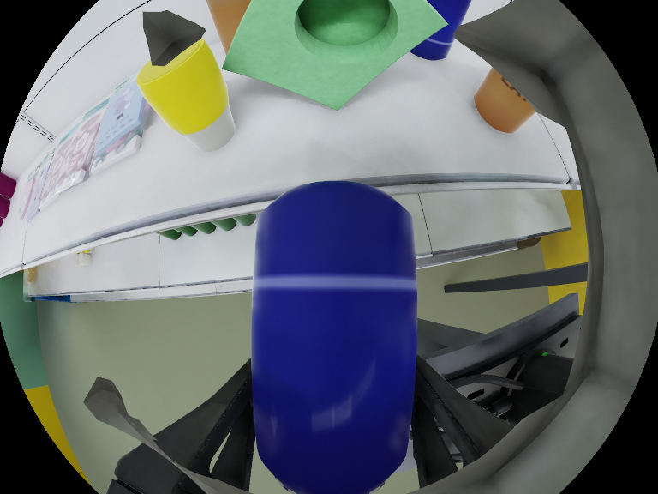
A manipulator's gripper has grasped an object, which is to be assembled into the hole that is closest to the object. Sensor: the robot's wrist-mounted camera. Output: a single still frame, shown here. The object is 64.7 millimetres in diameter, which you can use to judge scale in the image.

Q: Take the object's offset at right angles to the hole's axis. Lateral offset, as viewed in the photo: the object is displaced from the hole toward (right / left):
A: Left
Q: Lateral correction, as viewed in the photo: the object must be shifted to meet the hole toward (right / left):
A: Right
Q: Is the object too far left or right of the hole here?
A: left
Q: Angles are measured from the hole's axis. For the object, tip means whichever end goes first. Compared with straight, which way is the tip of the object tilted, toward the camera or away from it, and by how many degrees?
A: Away from the camera, 2°
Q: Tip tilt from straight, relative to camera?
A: 2° away from the camera.
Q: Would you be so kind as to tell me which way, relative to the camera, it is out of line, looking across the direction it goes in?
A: Away from the camera
